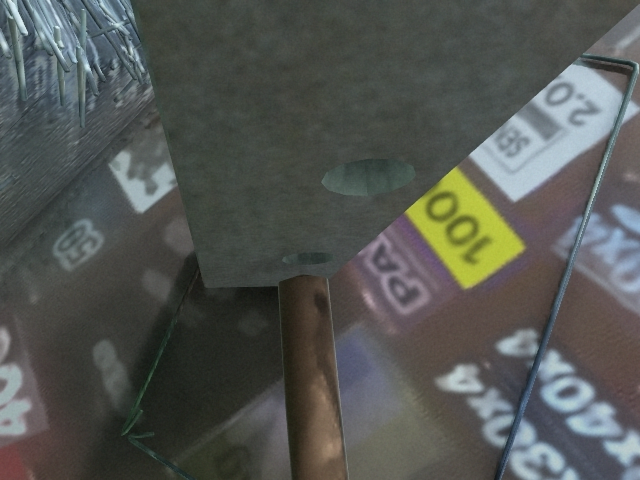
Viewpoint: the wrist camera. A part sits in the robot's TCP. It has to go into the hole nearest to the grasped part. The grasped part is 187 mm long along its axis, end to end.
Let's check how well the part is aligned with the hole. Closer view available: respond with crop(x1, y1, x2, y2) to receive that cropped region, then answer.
crop(160, 190, 400, 430)
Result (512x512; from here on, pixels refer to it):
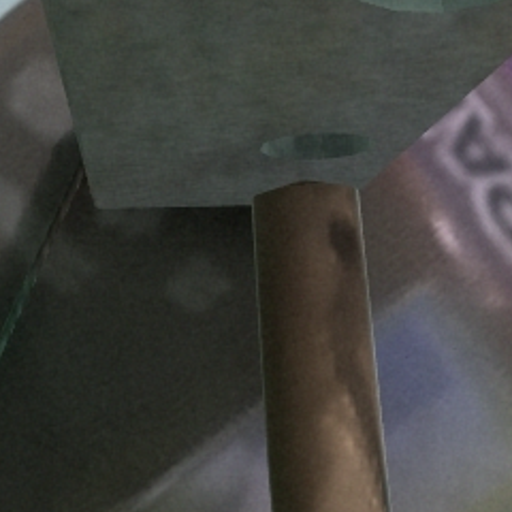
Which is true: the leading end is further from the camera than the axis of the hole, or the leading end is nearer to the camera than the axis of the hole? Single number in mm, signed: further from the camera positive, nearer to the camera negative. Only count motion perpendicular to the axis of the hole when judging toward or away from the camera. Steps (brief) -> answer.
Leading end at [306, 179], hole at [317, 147]
Gap along the axis ≈ 4.9 mm
Pushed straight in, it lands at [304, 143]
Its miss has a component of 4.2 px nearer to the camera
Scale that way ≈ 1.72 px/mm
Offset = 4.2 / 1.72 = 2.4 mm
=> -2.4
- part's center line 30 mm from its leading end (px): [320, 418]
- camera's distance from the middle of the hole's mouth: 12.9 cm
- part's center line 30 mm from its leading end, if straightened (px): [318, 418]
